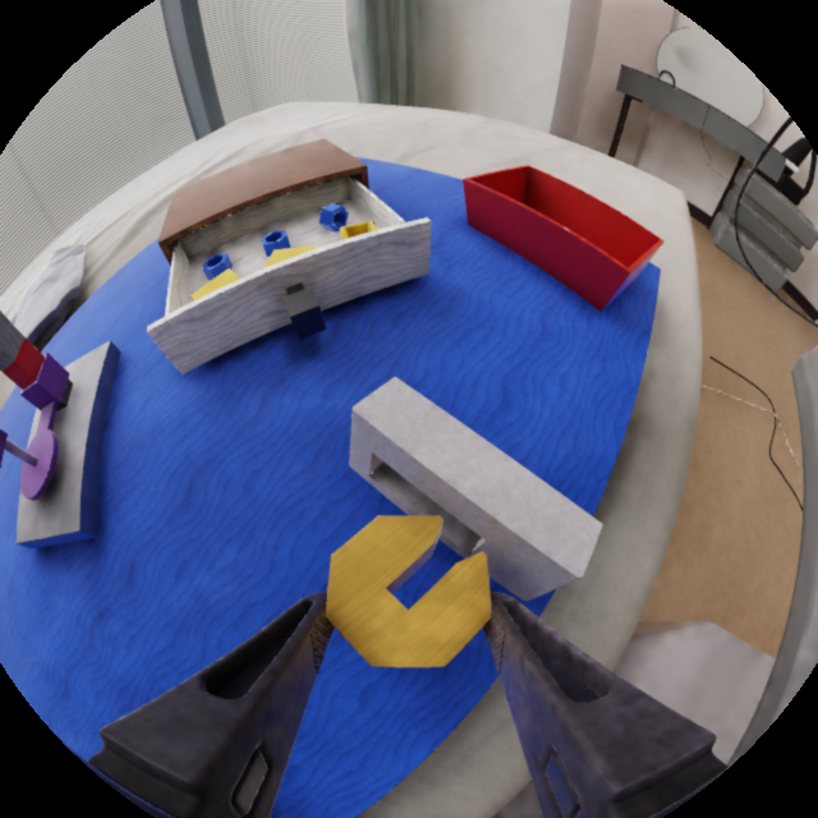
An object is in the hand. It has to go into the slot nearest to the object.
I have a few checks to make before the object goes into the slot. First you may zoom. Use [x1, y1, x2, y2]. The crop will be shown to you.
[260, 310, 670, 720]
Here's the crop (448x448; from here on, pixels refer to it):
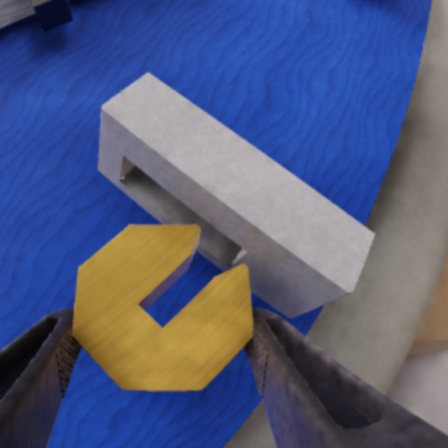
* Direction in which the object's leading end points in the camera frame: [0.71, -0.54, 0.46]
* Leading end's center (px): [219, 253]
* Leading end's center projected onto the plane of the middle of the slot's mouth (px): [225, 245]
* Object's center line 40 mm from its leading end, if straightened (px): [125, 365]
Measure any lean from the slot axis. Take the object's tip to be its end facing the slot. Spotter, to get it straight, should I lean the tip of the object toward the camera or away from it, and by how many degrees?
Away from the camera, 8°
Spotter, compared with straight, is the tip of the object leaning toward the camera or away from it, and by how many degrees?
Toward the camera, 8°
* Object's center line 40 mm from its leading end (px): [112, 353]
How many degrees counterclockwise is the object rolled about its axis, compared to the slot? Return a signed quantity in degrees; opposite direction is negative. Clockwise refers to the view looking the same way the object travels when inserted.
+8
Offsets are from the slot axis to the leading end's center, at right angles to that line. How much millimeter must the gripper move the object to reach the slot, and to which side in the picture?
17 mm to the left
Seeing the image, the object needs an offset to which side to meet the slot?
The left
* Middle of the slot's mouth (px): [177, 214]
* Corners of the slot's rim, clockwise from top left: [123, 155], [247, 251], [229, 267], [119, 180]
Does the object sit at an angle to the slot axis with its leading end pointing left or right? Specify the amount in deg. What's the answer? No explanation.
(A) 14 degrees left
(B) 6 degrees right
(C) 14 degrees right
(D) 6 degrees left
B
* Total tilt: 10 degrees
